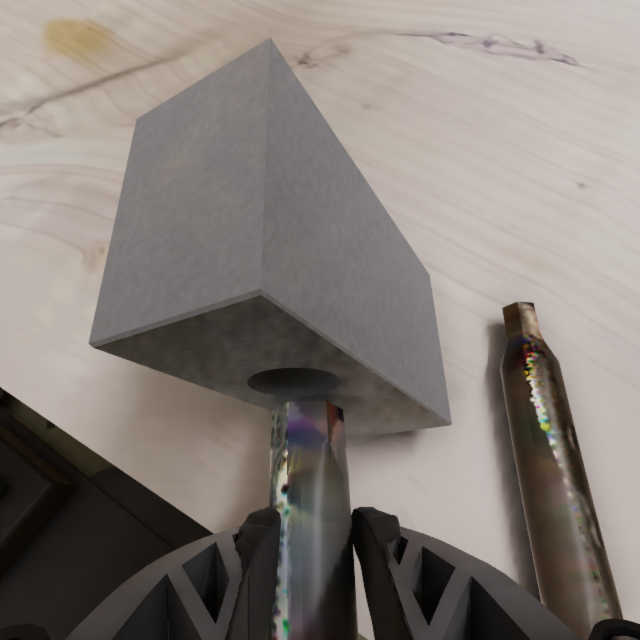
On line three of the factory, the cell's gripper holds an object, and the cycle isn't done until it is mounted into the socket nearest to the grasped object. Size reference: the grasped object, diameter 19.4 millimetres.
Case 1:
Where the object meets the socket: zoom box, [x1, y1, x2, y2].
[100, 260, 480, 640]
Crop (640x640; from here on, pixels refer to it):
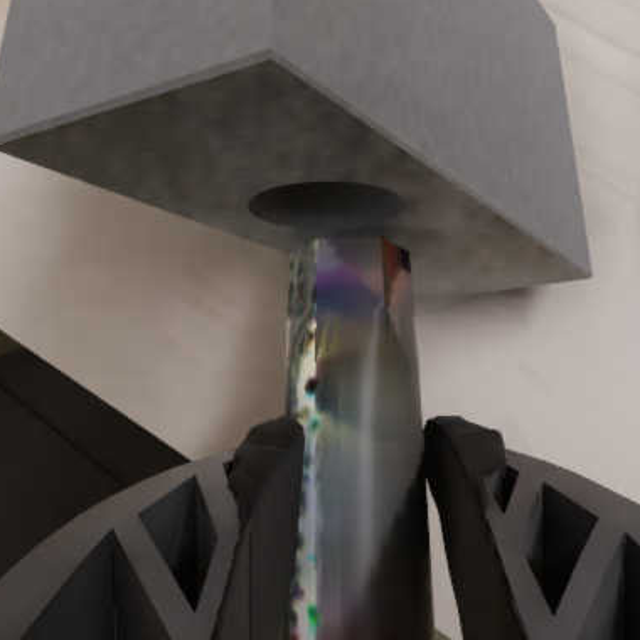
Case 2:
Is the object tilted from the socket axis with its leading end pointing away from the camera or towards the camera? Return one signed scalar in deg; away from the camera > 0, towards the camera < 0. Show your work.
If it were straight, the object would be seen about 76° from end-on
It's seen about 74° from end-on
Its back end leans 76 - 74 = 2° towards the camera, so its leading end points away from the camera
Answer: 2
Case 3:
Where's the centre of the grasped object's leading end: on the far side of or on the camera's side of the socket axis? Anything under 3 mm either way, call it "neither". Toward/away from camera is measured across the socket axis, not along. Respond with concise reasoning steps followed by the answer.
Leading end at (350, 253), socket at (327, 207)
Gap along the axis ≈ 2.6 mm
Pushed straight in, it lands at (349, 236)
Its miss has a component of 29.1 px away from the camera
Scale that way ≈ 1.96 px/mm
Offset = 29.1 / 1.96 = 14.8 mm
Answer: Far side
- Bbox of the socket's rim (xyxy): [248, 181, 406, 229]
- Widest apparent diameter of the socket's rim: 158 px
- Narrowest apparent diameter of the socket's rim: 48 px
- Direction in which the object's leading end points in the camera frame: [-0.04, -0.89, 0.46]
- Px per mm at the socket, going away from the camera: 2.2
